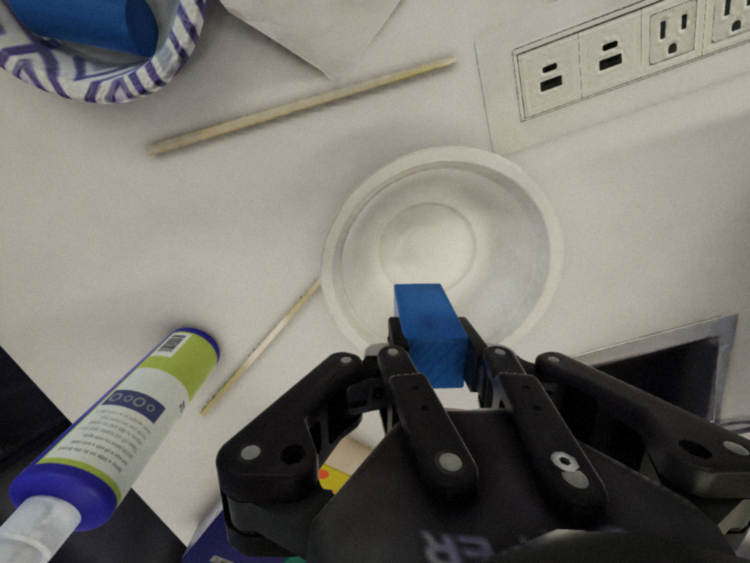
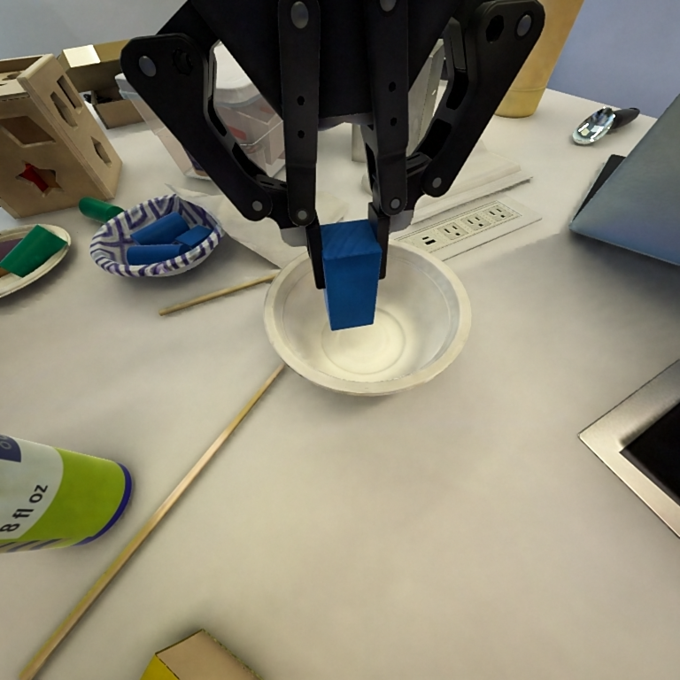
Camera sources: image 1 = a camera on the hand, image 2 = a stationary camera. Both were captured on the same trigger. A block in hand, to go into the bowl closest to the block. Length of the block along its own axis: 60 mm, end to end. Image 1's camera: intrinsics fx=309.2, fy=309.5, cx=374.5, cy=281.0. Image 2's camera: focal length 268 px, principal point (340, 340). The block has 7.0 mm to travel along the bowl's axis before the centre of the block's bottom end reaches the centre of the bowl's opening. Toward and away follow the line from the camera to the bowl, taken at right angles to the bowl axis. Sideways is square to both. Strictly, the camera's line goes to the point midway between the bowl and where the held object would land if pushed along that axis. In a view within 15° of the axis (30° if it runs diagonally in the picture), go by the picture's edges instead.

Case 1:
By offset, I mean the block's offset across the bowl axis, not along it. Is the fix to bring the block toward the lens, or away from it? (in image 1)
Toward the lens, 8.5 mm.
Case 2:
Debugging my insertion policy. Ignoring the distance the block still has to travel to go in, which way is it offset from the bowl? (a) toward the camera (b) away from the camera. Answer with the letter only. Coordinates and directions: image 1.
b
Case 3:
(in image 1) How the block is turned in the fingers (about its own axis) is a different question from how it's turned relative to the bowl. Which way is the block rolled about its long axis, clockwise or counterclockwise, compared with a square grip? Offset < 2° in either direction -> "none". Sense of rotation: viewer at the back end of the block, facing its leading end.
none
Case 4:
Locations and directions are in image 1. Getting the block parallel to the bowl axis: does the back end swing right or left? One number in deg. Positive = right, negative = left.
-0.3
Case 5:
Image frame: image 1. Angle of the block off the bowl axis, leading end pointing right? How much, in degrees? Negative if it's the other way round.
-0.3
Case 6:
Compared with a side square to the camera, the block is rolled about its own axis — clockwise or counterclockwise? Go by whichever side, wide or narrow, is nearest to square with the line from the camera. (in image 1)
Clockwise
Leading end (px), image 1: (416, 304)
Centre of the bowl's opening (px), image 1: (441, 276)
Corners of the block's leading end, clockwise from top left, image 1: (393, 283), (441, 282), (438, 323), (393, 324)
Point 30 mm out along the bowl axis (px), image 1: (452, 297)
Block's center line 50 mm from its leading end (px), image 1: (430, 350)
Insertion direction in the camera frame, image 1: [-0.01, -0.40, 0.92]
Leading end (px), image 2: (348, 311)
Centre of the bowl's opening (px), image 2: (365, 298)
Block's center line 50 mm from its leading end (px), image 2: (347, 253)
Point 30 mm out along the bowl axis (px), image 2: (366, 268)
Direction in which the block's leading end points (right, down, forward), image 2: [0.03, 0.56, 0.83]
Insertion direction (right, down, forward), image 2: [0.04, 0.56, 0.83]
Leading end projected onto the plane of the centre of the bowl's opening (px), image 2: (348, 318)
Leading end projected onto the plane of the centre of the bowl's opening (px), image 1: (415, 299)
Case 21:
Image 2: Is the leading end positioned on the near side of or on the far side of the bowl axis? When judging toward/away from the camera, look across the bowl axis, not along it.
Near side
